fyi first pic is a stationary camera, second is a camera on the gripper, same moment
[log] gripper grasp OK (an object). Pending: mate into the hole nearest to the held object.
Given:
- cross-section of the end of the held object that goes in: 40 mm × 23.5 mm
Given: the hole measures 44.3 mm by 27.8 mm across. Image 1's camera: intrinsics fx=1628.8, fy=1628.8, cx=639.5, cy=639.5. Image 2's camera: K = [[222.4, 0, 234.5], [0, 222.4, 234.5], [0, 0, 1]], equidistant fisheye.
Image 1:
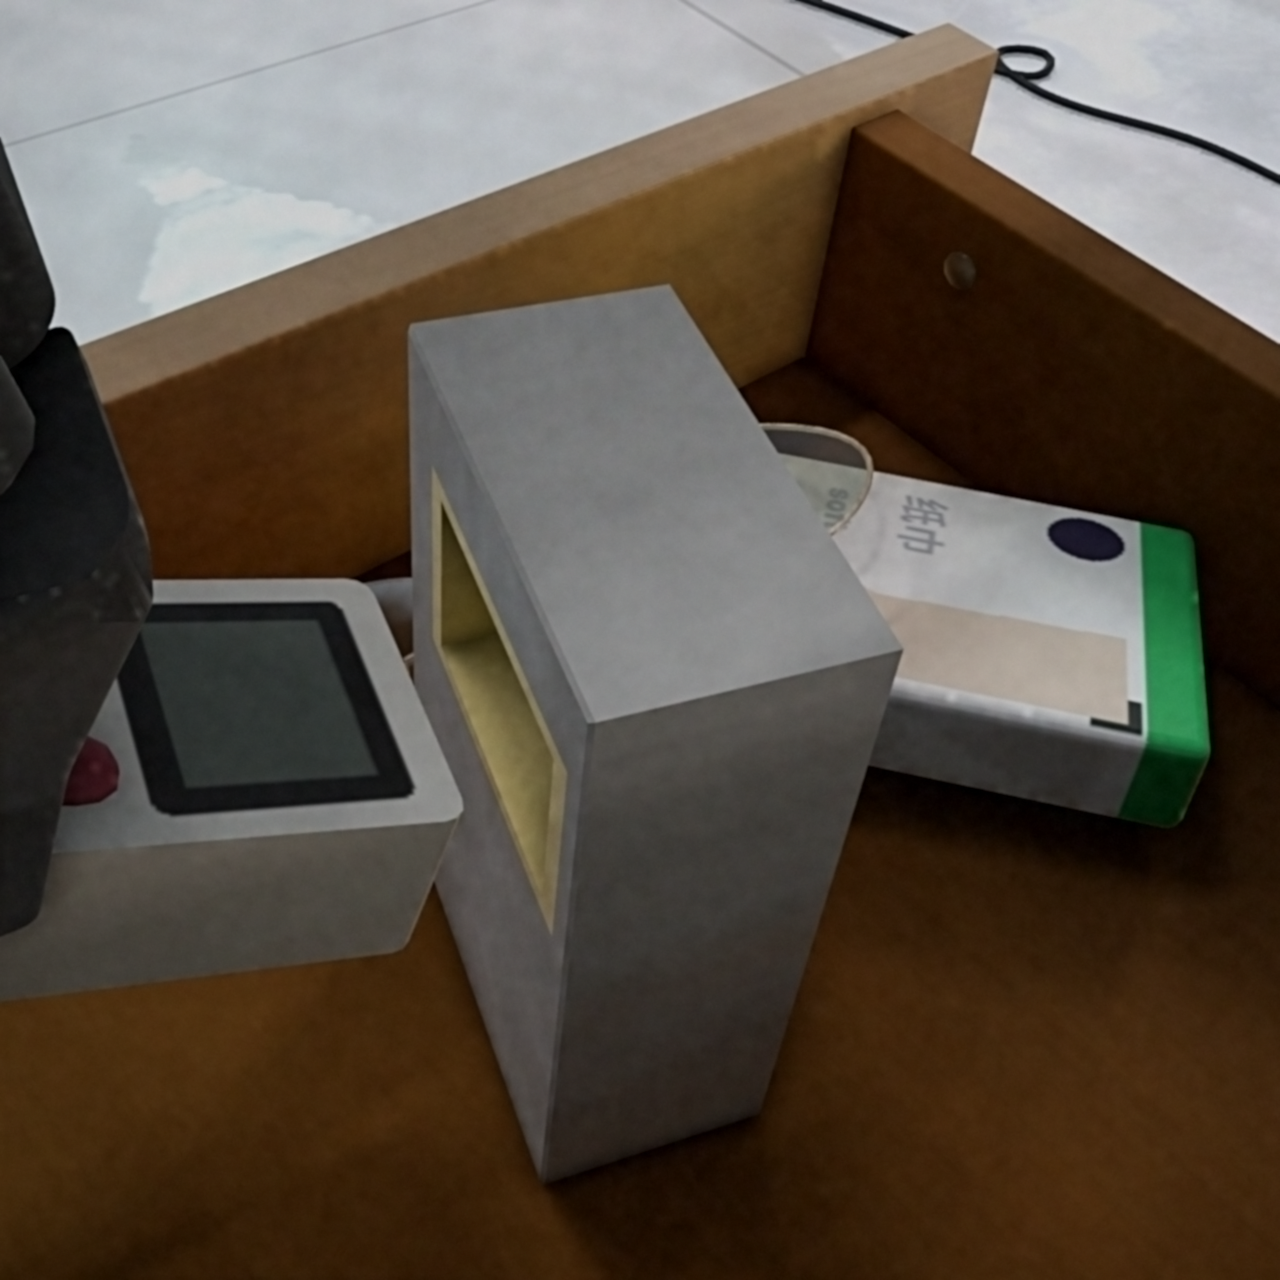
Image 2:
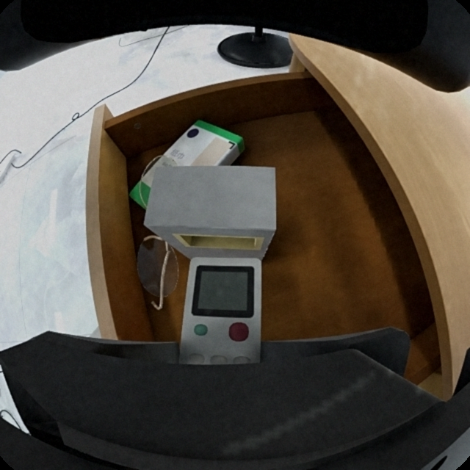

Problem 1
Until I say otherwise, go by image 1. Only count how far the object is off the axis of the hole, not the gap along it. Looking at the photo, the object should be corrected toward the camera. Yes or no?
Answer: No

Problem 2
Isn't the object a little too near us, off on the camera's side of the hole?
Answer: Yes

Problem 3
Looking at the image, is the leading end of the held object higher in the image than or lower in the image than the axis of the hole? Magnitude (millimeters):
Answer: Lower, 4.8 mm

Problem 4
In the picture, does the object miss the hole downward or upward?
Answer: It misses downward in the picture.
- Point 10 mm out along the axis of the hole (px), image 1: (414, 713)

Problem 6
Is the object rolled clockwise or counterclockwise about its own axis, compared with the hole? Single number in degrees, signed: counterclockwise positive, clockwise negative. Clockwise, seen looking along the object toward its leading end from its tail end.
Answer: +1
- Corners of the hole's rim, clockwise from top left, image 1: (441, 500), (553, 759), (542, 898), (441, 645)

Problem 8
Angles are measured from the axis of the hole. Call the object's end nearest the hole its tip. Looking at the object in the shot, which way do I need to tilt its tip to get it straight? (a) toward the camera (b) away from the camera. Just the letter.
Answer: a

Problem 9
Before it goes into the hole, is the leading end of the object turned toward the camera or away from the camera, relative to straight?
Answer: away
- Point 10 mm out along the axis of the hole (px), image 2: (218, 258)
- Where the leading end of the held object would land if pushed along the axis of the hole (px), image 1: (504, 732)
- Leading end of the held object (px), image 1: (391, 759)
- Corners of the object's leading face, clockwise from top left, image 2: (191, 257), (260, 258), (258, 274), (199, 273)
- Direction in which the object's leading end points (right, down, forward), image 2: [0.04, -0.84, 0.54]
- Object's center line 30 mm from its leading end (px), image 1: (141, 775)
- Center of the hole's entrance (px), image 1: (490, 696)

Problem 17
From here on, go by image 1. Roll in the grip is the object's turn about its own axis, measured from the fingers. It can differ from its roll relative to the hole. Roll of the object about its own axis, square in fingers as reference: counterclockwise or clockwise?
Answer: Counterclockwise
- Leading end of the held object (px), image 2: (227, 266)
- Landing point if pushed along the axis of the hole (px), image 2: (228, 243)
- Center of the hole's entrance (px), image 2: (219, 242)

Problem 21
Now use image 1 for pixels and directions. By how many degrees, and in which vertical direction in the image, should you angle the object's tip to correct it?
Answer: 9° up

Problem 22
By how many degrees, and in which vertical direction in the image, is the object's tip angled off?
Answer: 9° down

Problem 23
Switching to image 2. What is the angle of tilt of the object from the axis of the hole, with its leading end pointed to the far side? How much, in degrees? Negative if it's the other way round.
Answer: +17
